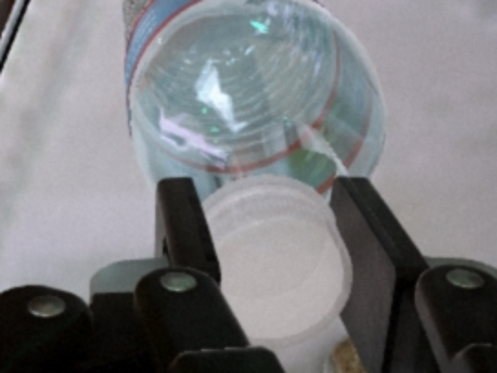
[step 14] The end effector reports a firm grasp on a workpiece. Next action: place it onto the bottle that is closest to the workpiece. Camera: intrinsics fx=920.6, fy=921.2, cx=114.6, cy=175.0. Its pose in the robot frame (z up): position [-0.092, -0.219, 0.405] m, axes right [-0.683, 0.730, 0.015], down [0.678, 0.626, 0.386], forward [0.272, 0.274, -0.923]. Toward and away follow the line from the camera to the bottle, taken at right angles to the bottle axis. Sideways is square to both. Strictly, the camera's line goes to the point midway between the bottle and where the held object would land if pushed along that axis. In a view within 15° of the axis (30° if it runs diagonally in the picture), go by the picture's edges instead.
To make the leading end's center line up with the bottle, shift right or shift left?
right
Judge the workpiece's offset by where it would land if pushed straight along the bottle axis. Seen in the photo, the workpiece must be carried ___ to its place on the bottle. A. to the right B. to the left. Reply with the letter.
A
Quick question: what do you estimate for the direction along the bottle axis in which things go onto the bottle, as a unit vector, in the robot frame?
[0.00, 0.00, -1.00]
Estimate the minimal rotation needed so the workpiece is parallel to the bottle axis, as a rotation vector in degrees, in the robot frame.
[2, -1, 0]
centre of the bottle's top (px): (294, 206)
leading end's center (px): (260, 244)
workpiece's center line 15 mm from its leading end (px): (275, 287)
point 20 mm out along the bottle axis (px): (316, 252)
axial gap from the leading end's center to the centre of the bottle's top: 16.4 mm
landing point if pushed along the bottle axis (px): (247, 207)
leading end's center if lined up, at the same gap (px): (312, 243)
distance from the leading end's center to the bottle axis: 9.5 mm
